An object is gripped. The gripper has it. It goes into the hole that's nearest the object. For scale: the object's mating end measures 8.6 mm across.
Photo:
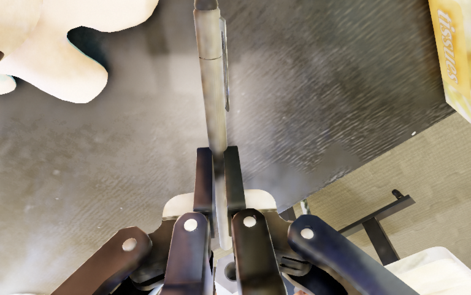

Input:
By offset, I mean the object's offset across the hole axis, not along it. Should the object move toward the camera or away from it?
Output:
toward

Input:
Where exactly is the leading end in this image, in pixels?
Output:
(226, 245)

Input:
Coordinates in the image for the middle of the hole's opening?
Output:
(234, 271)

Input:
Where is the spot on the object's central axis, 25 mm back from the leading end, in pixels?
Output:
(224, 225)

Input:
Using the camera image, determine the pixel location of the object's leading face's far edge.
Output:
(226, 239)

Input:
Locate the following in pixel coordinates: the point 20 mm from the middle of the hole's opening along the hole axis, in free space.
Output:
(233, 259)

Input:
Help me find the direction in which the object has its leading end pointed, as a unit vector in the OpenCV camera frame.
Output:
[0.02, 0.75, 0.66]

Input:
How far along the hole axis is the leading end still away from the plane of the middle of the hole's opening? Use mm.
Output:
31 mm

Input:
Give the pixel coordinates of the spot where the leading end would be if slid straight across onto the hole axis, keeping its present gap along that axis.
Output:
(233, 251)

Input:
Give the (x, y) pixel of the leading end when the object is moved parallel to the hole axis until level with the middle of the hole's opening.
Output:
(228, 265)
